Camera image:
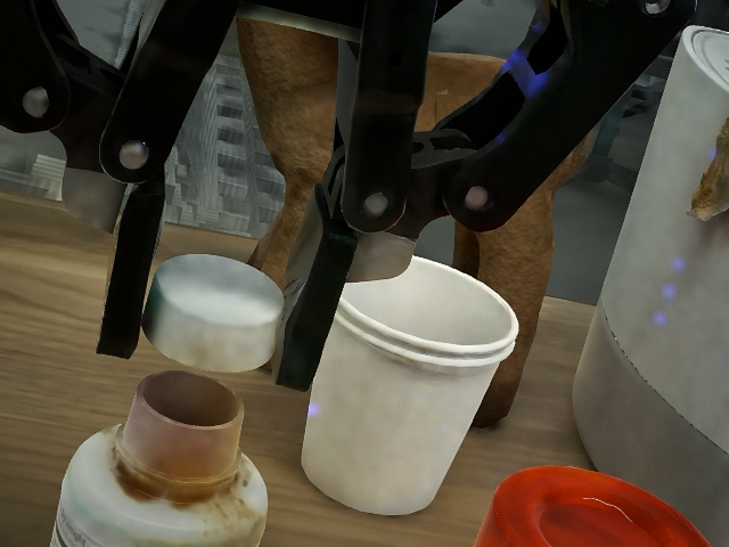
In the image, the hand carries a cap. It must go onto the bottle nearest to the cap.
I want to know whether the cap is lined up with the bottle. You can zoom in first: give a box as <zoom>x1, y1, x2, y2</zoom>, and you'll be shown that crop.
<zoom>70, 260, 310, 500</zoom>
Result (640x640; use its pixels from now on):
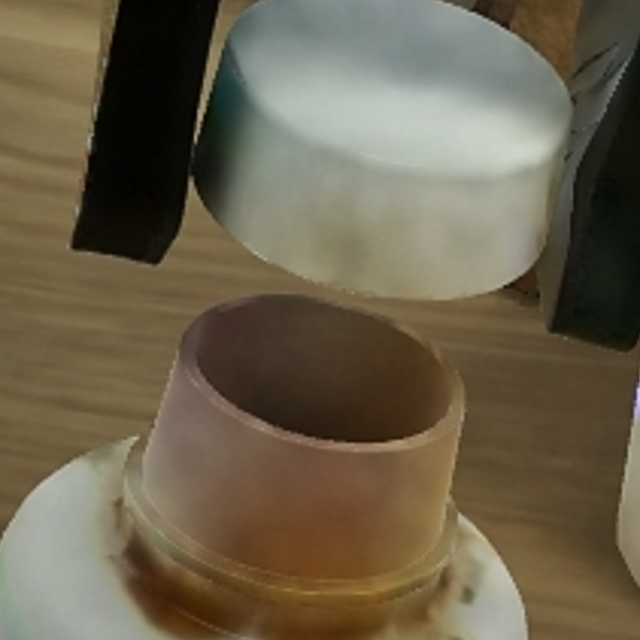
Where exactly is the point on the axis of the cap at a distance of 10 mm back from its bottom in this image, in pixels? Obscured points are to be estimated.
[397, 89]
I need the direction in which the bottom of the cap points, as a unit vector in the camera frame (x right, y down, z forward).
[-0.27, 0.86, 0.44]
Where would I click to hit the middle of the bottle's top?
[325, 369]
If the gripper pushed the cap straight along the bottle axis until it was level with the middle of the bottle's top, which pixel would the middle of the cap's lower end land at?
[329, 358]
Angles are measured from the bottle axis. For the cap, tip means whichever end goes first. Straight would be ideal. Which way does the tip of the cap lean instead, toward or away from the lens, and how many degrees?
Away from the lens, 3°
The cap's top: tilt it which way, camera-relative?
Away from the camera.
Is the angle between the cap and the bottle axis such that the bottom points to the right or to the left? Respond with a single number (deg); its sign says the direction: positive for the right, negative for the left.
0
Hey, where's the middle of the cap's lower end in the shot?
[368, 202]
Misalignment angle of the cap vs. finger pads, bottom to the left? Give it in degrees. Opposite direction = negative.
0
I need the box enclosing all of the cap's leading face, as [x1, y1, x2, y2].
[189, 106, 543, 306]
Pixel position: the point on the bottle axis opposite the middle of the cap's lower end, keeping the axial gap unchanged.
[363, 213]
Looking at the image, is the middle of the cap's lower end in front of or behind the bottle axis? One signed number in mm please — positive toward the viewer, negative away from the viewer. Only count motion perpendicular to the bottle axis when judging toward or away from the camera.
-2
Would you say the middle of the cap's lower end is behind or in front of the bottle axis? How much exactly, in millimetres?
2 mm behind
